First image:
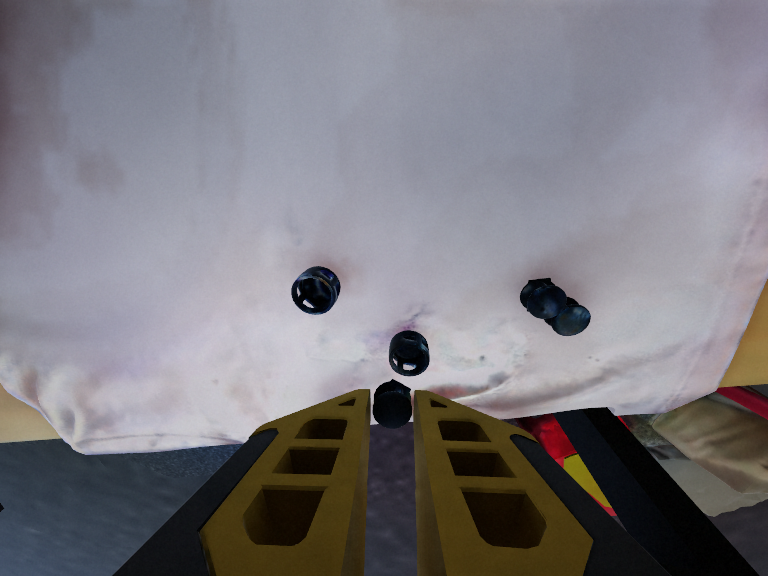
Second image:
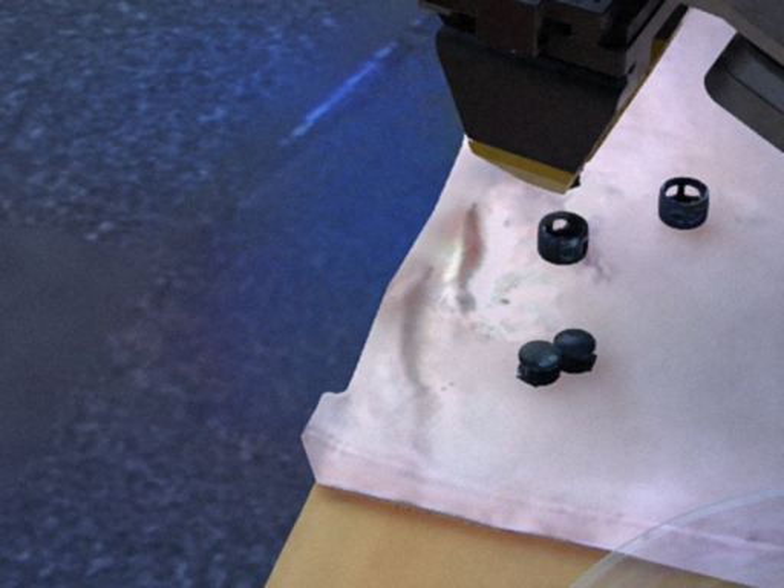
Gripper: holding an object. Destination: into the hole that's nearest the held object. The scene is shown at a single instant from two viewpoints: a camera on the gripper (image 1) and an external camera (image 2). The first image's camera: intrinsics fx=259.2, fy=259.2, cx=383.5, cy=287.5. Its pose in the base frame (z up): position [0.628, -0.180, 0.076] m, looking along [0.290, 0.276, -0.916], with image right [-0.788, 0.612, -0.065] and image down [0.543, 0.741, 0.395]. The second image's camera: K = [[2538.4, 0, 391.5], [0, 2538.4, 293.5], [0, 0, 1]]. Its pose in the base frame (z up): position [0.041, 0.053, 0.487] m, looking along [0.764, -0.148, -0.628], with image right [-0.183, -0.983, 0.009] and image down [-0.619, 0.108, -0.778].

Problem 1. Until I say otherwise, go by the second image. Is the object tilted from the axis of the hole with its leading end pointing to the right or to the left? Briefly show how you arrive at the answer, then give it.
Leading end at [559, 176]
10 mm back along its center line: [567, 153]
If it were straight, that would be at [561, 150]
The difference has a component of 6.1 px to the right
At about 3.16 px/mm, that's 6.1 / 3.16 = 1.9 mm
Its tail end leans asin(1.9 / 10) = 11° that way, so its leading end points to the left
Answer: left
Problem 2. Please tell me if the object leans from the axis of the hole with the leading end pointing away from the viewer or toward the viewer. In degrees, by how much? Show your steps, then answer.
Leading end at [559, 176]
10 mm back along its center line: [567, 153]
If it were straight, that would be at [561, 150]
The difference has a component of 2.1 px toward the viewer
At about 1.84 px/mm, that's 2.1 / 1.84 = 1.1 mm
Its tail end leans asin(1.1 / 10) = 6° that way, so its leading end points away from the viewer
Answer: 6° away
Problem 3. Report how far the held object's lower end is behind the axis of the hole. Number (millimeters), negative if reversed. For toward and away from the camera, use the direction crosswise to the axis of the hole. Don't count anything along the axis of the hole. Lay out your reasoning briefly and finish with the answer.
The second image: leading end at [559, 176], hole at [563, 225]
The first image: leading end at [392, 397], hole at [409, 361]
Let g be the gap along the axis, d the offset away from the second image's camera, and s the offset to the right in the second image
s ≈ -2.3 mm
In the second image it looks 15.7 mm out along the axis: 0.8 g + 0.6 d = 15.7
In the first image it looks -6.4 mm across the axis (right is positive): -0.95 d - 0.31 s = -6.4
Solving: g = 14.0 mm, d = 7.5 mm
Answer: +7.5
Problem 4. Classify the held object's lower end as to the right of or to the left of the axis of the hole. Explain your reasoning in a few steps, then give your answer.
Leading end at [559, 176], hole at [563, 225]
Gap along the axis ≈ 14.0 mm
Pushed straight in, it lands at [557, 211]
Its miss has a component of 7.3 px to the left
Scale that way ≈ 3.11 px/mm
Offset = 7.3 / 3.11 = 2.3 mm
Answer: left
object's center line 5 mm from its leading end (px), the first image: [392, 406]
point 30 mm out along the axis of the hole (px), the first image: [411, 429]
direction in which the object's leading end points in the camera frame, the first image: [0.03, -0.18, 0.98]
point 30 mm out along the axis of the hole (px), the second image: [568, 149]
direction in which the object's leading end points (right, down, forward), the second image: [-0.19, 0.67, 0.71]
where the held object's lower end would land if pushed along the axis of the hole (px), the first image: [393, 370]
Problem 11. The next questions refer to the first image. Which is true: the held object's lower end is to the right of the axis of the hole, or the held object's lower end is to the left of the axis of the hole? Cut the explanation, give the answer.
left
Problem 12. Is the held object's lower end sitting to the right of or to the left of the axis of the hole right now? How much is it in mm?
6.2 mm left
